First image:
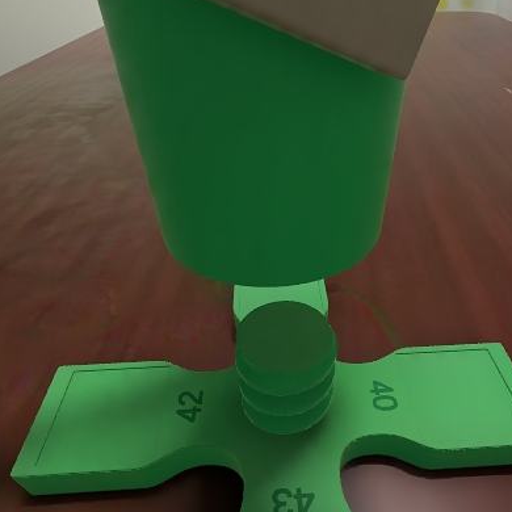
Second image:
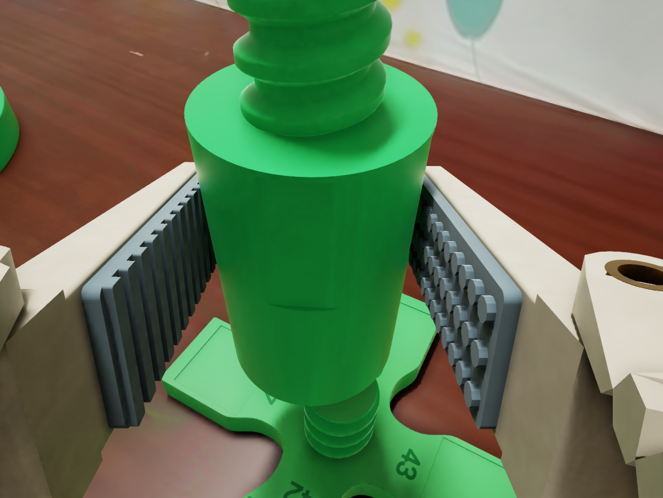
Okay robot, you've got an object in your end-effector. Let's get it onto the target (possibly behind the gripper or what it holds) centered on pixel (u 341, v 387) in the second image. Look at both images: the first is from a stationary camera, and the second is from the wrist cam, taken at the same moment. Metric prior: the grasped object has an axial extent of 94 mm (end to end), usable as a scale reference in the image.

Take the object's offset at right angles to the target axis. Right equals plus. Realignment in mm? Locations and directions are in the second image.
8.5 mm

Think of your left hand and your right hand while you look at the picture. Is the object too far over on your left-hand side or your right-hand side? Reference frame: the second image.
It's too far over on the left-hand side.

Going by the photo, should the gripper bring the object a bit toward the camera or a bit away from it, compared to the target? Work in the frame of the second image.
A bit toward the camera, 2.4 mm.

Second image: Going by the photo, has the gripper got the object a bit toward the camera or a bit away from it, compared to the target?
A bit away from the camera, 2.4 mm.
